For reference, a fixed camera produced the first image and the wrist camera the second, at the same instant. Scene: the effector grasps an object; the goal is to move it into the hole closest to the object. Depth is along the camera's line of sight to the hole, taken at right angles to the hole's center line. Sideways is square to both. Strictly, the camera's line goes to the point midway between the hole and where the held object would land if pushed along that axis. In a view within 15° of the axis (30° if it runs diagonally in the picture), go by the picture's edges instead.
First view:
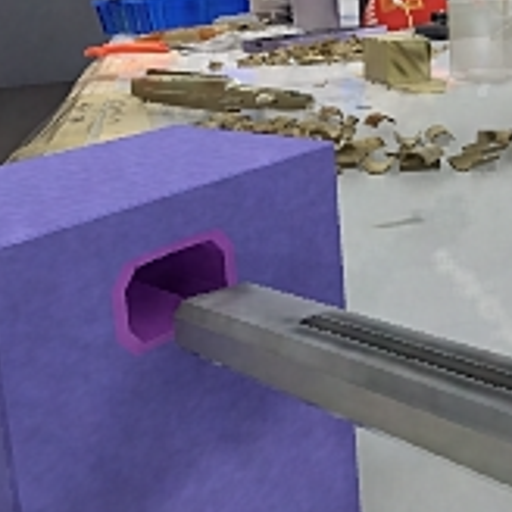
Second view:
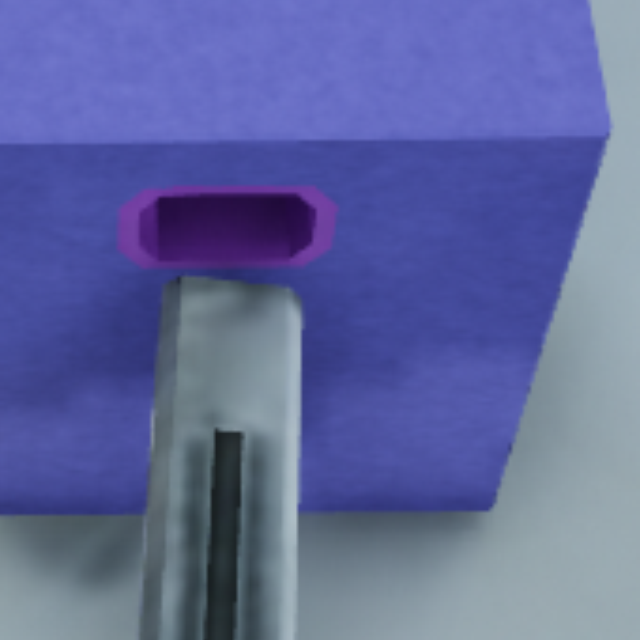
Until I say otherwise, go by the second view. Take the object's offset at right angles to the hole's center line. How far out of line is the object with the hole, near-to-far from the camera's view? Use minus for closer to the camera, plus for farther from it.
+1.6 mm

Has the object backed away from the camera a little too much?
Yes

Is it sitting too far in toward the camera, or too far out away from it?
Too far out away from it

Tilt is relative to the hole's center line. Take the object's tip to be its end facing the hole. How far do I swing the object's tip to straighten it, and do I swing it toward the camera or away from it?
4°, toward the camera

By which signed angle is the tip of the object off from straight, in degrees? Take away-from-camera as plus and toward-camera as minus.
+4°

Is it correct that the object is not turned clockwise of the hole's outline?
No

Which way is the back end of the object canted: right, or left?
It's canted left.

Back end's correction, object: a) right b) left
a
